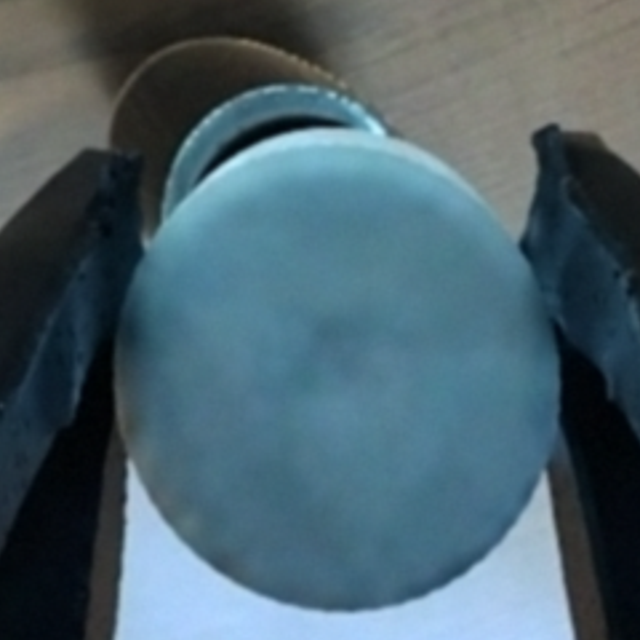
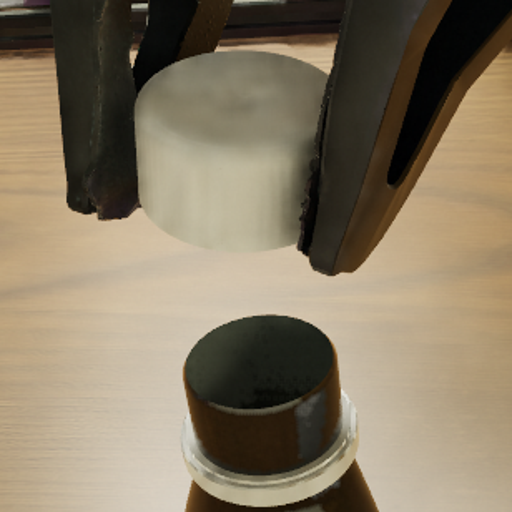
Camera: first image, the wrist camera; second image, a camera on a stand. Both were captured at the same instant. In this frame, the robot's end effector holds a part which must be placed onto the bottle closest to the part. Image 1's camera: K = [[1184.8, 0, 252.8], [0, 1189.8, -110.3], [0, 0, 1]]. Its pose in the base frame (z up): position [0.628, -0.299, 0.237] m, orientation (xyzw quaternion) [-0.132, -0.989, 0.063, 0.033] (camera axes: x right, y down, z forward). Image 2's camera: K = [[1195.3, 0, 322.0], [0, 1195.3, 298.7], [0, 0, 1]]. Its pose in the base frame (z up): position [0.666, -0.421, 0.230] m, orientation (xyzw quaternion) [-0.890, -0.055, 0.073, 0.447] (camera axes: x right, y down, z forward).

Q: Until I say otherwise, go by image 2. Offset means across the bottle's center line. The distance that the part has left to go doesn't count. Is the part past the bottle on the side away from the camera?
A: Yes

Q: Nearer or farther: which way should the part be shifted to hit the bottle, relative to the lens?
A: Nearer

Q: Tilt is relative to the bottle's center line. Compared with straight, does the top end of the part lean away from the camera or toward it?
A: toward

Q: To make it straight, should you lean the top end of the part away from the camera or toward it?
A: away
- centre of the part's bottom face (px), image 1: x=336, y=325
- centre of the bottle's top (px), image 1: x=302, y=236
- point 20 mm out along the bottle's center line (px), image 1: x=323, y=272
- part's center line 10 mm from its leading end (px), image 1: x=334, y=356
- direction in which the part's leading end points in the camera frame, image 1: [0.08, 0.14, 0.99]
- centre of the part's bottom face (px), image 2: x=243, y=190
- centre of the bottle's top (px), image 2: x=259, y=359
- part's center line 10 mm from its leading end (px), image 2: x=242, y=131
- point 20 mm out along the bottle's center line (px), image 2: x=244, y=256
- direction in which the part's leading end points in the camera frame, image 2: [-0.03, 0.77, 0.64]
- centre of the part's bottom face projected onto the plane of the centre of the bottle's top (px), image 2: x=266, y=351
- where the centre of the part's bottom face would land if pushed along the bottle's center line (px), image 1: x=301, y=258

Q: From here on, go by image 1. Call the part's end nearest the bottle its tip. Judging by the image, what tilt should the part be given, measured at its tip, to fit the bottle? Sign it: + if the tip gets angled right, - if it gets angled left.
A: -7°
